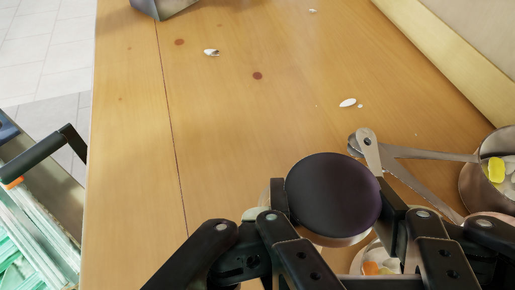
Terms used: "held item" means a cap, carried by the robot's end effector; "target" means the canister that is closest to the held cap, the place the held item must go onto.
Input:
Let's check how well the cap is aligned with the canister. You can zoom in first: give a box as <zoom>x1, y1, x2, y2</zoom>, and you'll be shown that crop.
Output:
<zoom>200, 70, 420, 290</zoom>
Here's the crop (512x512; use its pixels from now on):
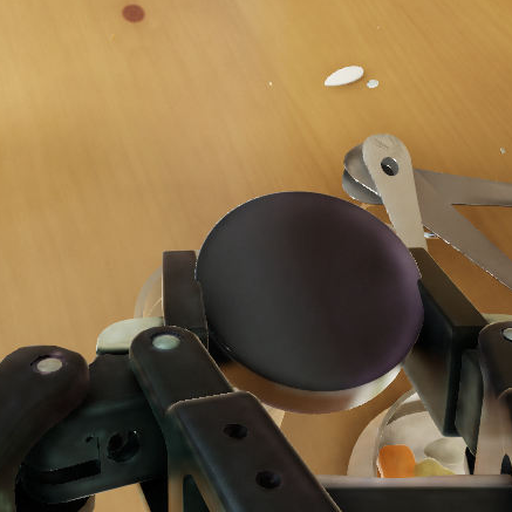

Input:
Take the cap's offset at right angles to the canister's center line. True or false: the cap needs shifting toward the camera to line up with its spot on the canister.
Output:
False

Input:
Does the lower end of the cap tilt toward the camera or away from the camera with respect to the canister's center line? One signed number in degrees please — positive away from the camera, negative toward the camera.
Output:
1

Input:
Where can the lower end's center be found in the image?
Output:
[300, 309]

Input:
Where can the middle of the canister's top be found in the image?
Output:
[216, 317]

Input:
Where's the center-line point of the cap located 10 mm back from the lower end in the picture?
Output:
[307, 285]

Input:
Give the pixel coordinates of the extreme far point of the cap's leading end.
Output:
[312, 223]

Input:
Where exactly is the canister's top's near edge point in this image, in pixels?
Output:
[199, 396]

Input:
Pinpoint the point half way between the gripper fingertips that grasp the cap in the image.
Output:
[289, 288]

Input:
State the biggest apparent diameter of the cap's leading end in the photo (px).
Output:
223

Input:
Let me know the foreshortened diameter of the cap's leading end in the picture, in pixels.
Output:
188

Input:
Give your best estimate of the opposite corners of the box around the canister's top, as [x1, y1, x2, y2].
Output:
[135, 249, 299, 396]

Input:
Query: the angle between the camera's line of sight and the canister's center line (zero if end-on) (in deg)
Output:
28

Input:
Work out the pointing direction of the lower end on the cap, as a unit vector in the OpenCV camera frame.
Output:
[0.04, 0.61, 0.79]

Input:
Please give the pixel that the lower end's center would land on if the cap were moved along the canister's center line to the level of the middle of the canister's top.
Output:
[289, 349]

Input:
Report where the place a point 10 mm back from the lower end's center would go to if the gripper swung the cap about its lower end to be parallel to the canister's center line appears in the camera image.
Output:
[306, 285]
